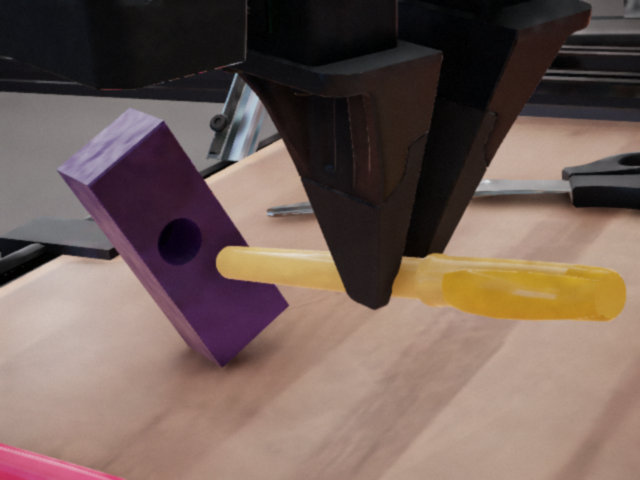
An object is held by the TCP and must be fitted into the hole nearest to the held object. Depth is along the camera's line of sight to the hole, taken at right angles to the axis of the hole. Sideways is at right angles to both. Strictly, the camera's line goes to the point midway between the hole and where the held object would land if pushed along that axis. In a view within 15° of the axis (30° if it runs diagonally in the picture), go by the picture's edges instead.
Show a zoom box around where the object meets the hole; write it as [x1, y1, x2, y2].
[110, 170, 330, 390]
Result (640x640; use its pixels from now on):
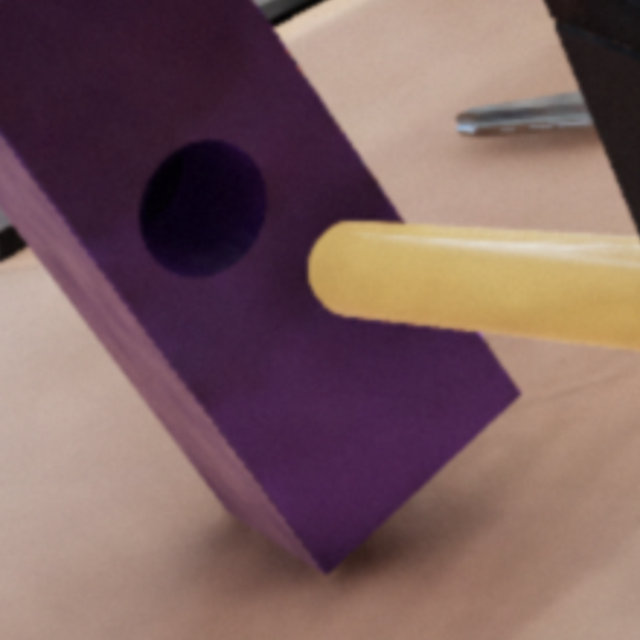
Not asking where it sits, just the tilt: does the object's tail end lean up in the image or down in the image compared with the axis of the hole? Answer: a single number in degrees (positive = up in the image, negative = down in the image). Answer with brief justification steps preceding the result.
Leading end at [341, 267]
30 mm back along its center line: [535, 284]
If it were straight, that would be at [502, 350]
The difference has a component of 74.0 px up in the image
At about 11.22 px/mm, that's 74.0 / 11.22 = 6.6 mm
Its tail end leans asin(6.6 / 30) = 13° that way, so its leading end points down in the image
So: 13
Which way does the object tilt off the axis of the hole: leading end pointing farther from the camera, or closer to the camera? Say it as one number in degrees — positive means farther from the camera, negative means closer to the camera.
-1
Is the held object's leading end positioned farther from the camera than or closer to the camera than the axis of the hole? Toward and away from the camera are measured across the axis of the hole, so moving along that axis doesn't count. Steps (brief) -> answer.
Leading end at [341, 267], hole at [203, 209]
Gap along the axis ≈ 16.5 mm
Pushed straight in, it lands at [260, 226]
Its miss has a component of 58.1 px farther from the camera
Scale that way ≈ 8.8 px/mm
Offset = 58.1 / 8.8 = 6.6 mm
So: Farther
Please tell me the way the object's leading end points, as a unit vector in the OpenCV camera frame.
[-0.63, -0.04, 0.78]
